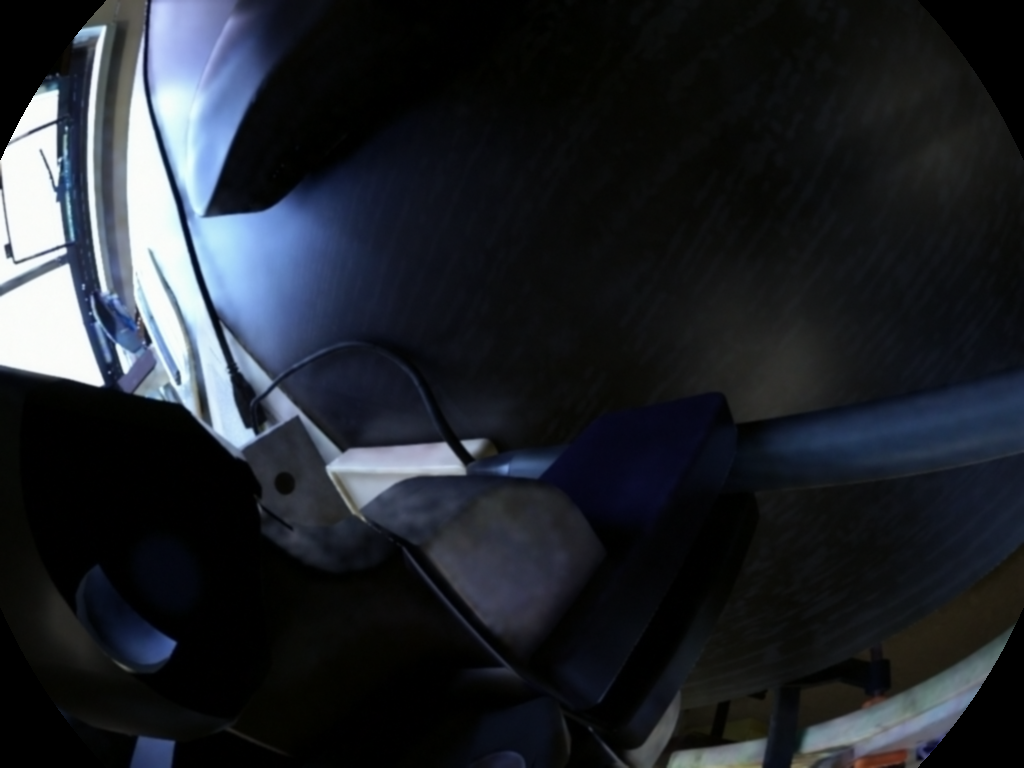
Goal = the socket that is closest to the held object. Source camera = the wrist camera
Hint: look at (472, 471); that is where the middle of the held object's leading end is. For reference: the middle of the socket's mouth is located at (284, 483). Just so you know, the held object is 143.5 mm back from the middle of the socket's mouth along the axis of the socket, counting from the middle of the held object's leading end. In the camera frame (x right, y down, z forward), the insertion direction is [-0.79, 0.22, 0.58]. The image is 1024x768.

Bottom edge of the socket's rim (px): (285, 495)
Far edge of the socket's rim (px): (295, 483)

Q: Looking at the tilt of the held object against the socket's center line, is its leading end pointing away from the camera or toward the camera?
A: Away
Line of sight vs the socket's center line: 19 deg

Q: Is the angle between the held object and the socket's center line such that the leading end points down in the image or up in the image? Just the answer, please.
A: Up
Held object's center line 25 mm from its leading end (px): (536, 470)
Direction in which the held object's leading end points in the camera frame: [-0.60, 0.19, 0.78]
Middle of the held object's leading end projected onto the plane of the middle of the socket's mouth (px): (284, 482)

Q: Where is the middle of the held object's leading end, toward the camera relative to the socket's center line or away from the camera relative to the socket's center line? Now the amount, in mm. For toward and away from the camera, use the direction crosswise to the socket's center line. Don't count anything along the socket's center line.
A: 0.1 mm toward
